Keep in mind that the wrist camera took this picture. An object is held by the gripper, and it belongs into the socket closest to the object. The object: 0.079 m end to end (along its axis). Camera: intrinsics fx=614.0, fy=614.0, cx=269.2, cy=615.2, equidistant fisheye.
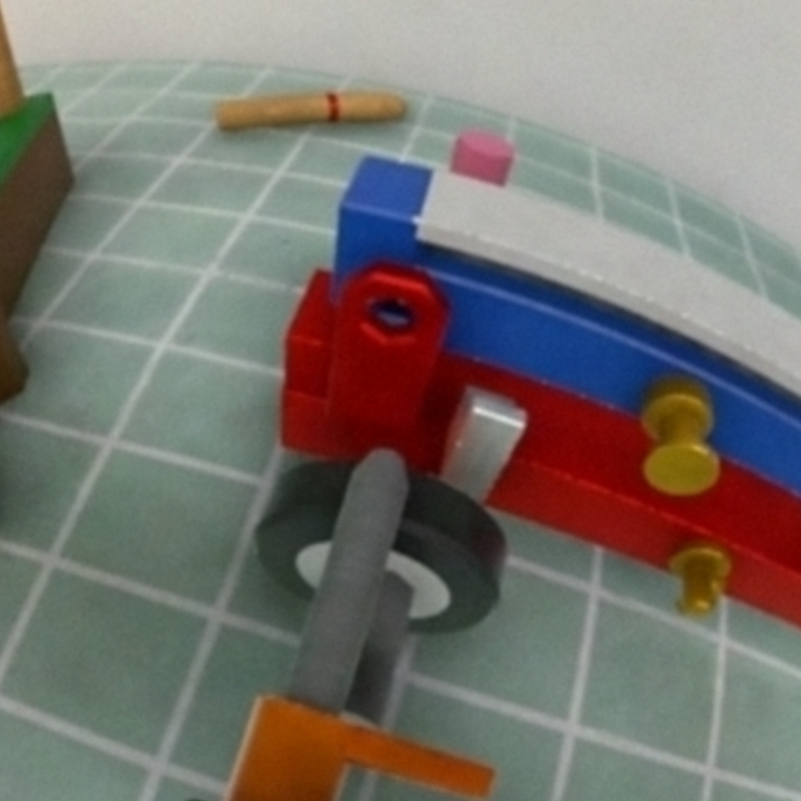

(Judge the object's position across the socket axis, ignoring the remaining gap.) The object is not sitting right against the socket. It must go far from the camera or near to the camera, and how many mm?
Far from the camera, by 1.8 mm.
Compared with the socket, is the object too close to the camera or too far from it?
Too close
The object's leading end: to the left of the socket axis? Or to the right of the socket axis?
right
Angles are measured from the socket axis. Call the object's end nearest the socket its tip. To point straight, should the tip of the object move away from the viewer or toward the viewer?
away
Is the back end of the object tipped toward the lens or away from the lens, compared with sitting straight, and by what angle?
Away from the lens, 9.1°
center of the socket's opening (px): (390, 321)
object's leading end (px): (387, 456)
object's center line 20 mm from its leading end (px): (349, 585)
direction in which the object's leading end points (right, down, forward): [0.31, -0.94, 0.16]
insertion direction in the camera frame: [0.30, -0.90, 0.31]
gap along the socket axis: 29.7 mm
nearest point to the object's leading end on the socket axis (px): (350, 452)
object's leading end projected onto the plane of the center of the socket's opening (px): (422, 323)
